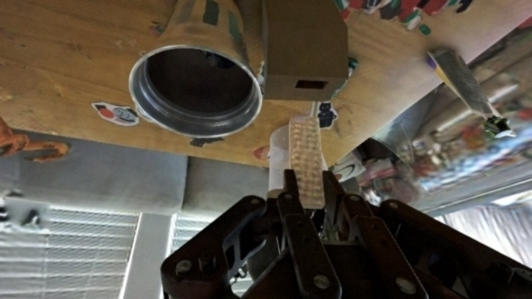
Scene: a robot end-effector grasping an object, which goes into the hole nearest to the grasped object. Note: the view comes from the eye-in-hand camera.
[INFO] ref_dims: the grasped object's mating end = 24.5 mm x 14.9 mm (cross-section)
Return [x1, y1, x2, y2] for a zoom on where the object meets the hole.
[210, 30, 430, 250]
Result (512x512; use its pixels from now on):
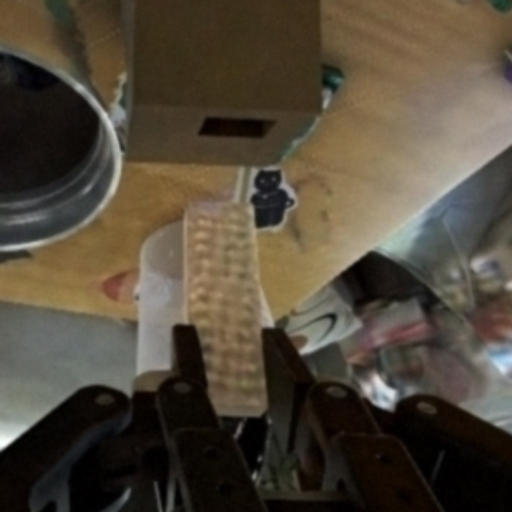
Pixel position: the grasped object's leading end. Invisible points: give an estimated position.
(217, 212)
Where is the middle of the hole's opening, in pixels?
(236, 128)
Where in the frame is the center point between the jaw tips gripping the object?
(224, 353)
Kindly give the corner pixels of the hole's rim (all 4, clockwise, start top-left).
(205, 117), (278, 120), (263, 138), (197, 135)
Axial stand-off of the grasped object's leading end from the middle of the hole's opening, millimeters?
32.8 mm
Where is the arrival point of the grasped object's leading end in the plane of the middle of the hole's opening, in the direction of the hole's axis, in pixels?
(217, 129)
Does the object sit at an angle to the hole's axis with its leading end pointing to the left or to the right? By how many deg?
Left, 2°
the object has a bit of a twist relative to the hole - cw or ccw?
ccw
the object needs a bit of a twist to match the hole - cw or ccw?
cw
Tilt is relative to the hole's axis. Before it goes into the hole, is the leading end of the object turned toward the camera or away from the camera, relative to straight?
away
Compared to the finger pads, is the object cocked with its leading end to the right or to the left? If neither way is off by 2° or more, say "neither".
neither
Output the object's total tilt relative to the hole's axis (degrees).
20°
